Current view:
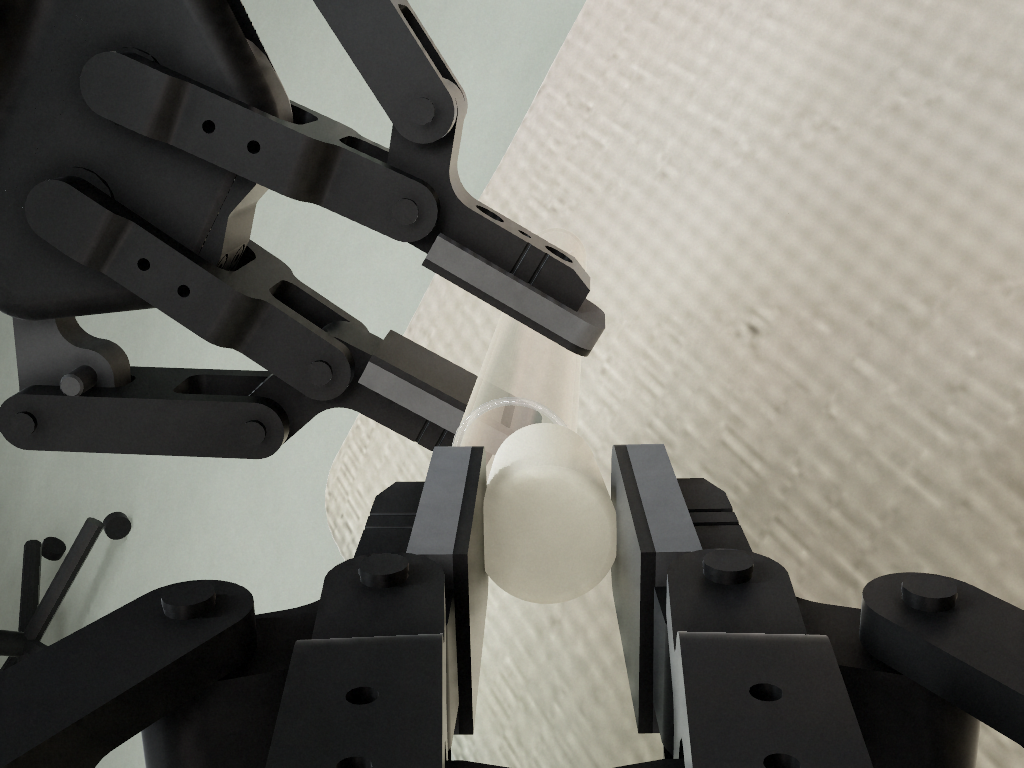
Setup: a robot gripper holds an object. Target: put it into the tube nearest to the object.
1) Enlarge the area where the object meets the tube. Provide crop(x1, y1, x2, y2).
crop(430, 390, 690, 650)
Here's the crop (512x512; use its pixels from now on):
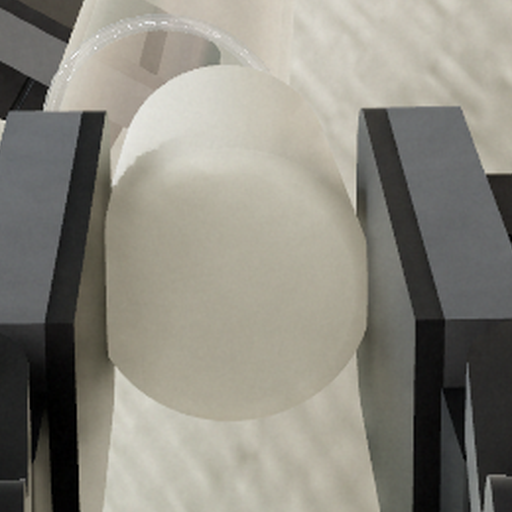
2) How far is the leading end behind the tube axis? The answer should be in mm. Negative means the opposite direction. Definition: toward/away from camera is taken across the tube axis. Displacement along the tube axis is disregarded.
-1.2
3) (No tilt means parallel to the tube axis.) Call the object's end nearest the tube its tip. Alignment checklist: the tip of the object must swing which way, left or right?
right
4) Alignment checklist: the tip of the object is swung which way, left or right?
left
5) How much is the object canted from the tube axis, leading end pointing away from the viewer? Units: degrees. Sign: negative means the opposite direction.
3.4
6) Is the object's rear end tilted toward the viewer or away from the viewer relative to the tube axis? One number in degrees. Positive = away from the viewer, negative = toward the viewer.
-3.4
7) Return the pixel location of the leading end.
(225, 161)
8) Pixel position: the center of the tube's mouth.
(164, 135)
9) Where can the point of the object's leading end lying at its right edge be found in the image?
(327, 178)
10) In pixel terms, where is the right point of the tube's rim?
(270, 154)
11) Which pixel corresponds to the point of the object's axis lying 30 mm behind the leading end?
(230, 292)
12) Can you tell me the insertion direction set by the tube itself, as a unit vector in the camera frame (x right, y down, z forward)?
[0.07, -0.27, 0.96]
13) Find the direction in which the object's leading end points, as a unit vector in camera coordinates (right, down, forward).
[0.01, -0.22, 0.98]
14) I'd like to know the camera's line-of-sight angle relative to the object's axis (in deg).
17.0 degrees
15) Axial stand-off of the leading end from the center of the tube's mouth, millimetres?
7.0 mm
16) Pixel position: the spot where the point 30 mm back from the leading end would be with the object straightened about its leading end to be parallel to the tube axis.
(204, 313)
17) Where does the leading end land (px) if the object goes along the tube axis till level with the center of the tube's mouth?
(229, 132)
